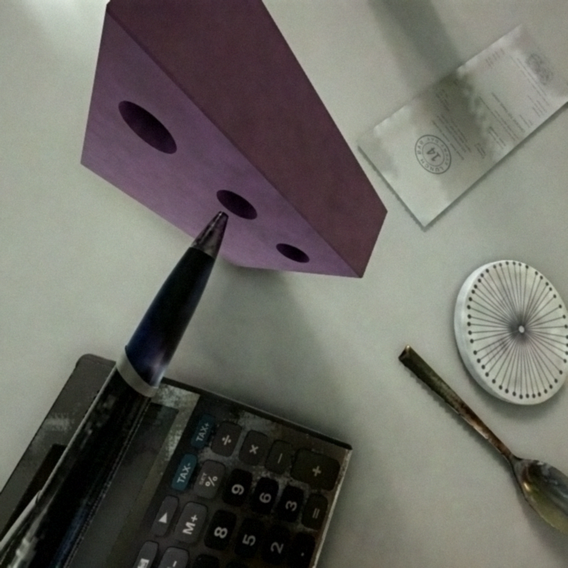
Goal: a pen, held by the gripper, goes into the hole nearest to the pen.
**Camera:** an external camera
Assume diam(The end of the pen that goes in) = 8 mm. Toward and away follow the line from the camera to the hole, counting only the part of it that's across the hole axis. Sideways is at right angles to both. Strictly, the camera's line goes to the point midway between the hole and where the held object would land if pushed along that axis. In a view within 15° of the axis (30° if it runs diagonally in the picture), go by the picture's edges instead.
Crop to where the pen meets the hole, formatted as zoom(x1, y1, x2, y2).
zoom(150, 120, 310, 280)
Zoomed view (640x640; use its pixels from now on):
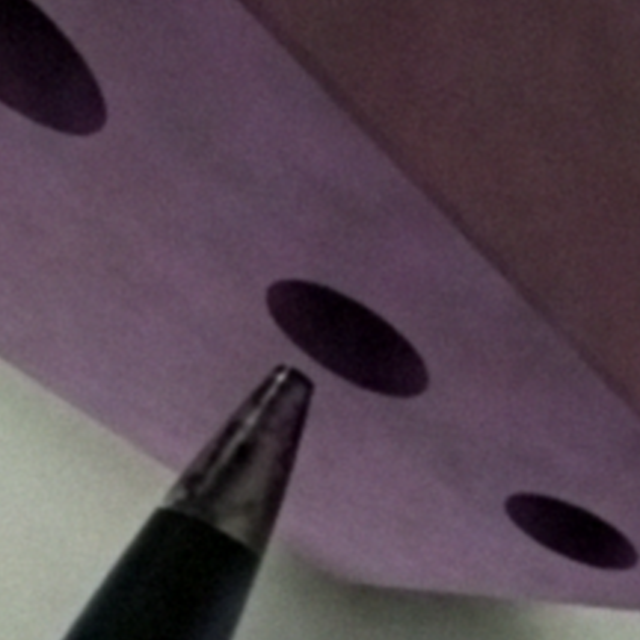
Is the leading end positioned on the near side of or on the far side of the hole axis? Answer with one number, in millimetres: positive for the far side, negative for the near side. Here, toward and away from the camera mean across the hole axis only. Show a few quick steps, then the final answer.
Leading end at (295, 377), hole at (347, 342)
Gap along the axis ≈ 2.9 mm
Pushed straight in, it lands at (312, 346)
Its miss has a component of 22.2 px to the far side
Scale that way ≈ 5.22 px/mm
Offset = 22.2 / 5.22 = 4.3 mm
=> 4.3
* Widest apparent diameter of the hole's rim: 188 px
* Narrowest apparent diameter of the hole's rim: 73 px
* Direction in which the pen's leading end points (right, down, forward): [0.39, -0.89, 0.24]
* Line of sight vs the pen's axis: 68 degrees
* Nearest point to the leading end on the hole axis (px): (330, 374)
